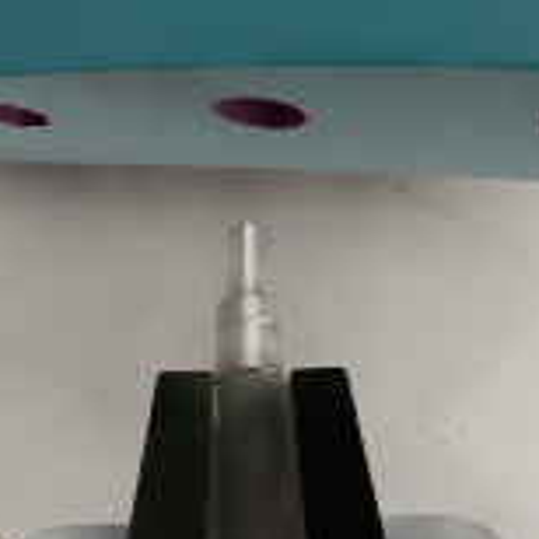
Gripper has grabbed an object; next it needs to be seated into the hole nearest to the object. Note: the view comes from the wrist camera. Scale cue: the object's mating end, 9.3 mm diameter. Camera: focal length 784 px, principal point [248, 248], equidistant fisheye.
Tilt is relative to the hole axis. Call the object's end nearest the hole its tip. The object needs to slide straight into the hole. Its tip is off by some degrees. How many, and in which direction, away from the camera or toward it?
18.3 degrees, away from the camera.
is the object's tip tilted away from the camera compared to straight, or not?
yes
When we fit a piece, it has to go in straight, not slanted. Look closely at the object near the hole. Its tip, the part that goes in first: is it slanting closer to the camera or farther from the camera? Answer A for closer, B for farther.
B
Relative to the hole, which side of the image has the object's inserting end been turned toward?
Left
